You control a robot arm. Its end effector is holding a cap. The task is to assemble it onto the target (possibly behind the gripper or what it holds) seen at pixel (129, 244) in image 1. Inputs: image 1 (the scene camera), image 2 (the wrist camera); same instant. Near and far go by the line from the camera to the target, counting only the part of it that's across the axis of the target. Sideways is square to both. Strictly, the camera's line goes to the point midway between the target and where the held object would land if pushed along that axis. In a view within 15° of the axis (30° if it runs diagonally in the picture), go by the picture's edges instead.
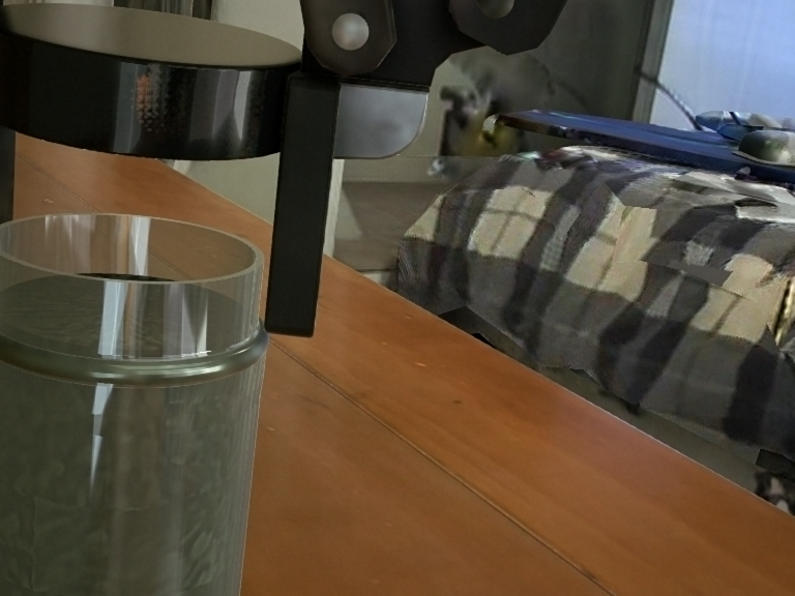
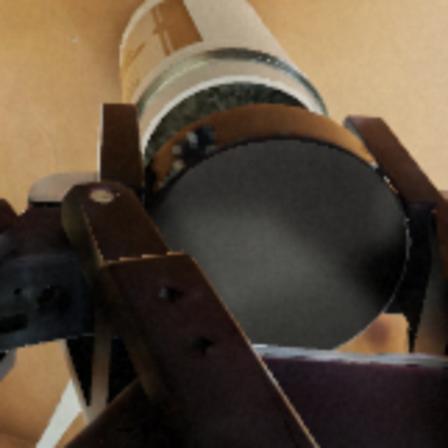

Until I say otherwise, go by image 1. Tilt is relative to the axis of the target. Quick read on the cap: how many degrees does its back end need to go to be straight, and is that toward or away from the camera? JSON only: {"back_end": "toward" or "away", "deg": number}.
{"back_end": "away", "deg": 4}
